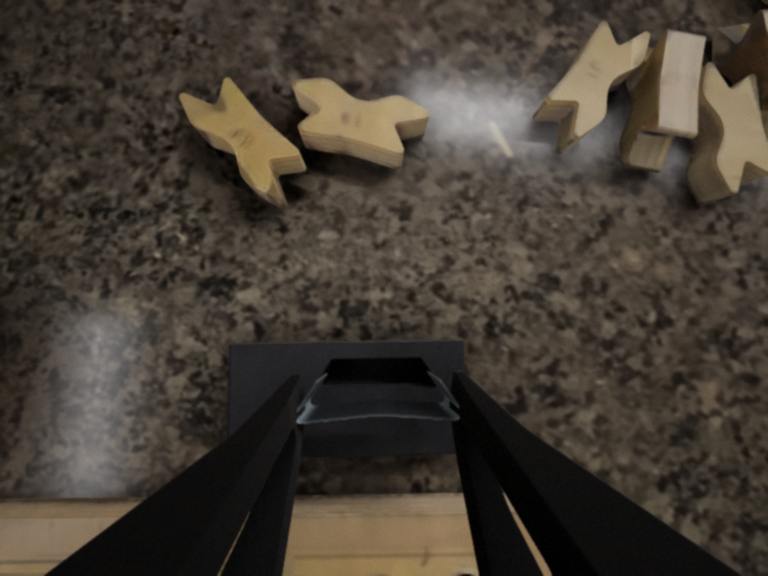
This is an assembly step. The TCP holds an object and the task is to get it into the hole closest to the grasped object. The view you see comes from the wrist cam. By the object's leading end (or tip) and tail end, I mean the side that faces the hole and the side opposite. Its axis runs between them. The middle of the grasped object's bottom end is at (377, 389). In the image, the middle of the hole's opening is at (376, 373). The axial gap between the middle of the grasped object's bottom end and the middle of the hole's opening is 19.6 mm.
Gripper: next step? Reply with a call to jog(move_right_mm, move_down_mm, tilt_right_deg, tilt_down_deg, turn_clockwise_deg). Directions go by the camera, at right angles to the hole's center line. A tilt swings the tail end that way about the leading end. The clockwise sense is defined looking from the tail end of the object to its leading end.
jog(-0.2, -2.5, 0, 1, 0)
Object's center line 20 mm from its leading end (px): (378, 399)
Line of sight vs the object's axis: 8.3 degrees
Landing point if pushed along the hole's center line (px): (377, 380)
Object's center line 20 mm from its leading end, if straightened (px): (378, 401)
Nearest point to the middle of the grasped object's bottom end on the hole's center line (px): (376, 381)
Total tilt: 1.5 degrees
